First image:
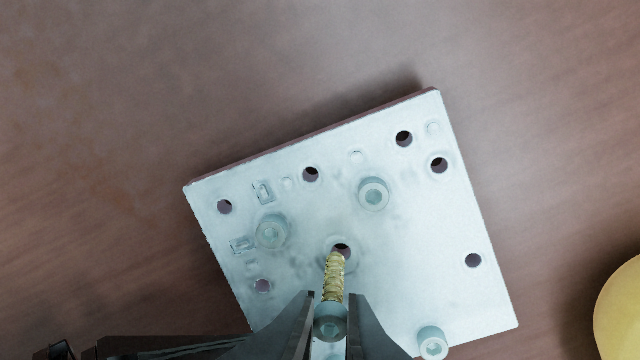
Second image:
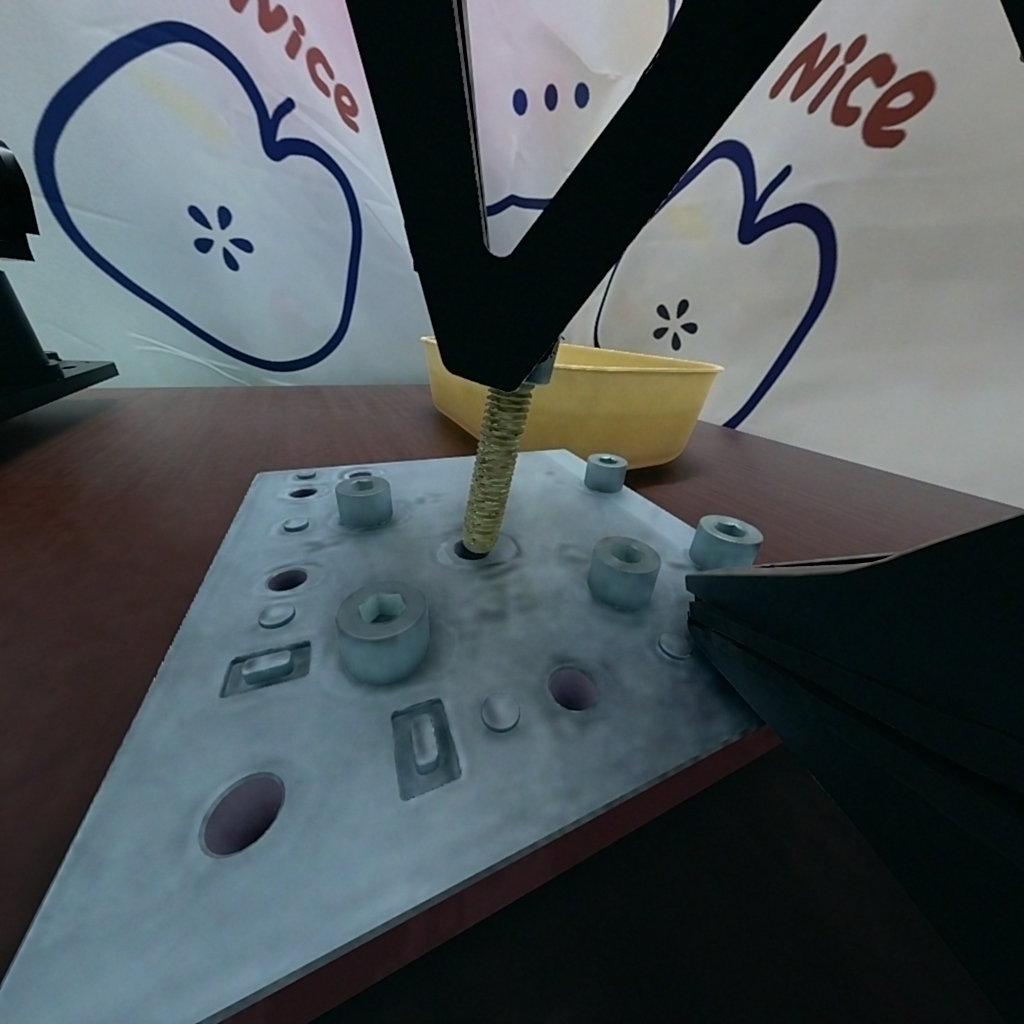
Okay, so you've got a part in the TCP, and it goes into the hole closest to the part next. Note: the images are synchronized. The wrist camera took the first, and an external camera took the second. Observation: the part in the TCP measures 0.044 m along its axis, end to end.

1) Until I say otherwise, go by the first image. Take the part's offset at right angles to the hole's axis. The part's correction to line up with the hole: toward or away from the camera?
Toward

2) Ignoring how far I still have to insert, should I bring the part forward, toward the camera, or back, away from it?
I should bring it forward.

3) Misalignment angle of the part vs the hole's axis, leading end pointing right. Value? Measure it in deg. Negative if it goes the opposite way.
0.1

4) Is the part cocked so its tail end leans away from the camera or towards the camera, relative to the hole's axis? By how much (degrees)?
Away, 8.9°

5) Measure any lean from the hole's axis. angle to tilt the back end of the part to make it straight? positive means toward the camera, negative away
+8.9°
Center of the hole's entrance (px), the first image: [340, 252]
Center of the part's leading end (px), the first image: [335, 257]
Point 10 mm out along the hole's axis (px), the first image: [340, 262]
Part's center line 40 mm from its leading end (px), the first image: [329, 323]
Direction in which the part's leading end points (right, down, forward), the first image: [0.08, -0.42, 0.91]
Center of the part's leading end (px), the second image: [478, 545]
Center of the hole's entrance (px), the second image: [472, 548]
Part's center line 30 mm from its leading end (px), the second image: [507, 408]
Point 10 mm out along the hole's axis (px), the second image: [472, 509]
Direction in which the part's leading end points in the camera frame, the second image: [-0.22, 0.86, 0.46]
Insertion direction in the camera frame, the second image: [-0.06, 0.88, 0.47]
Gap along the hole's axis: 2 mm
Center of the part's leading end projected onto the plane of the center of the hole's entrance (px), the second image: [478, 554]
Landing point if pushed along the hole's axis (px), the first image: [335, 255]
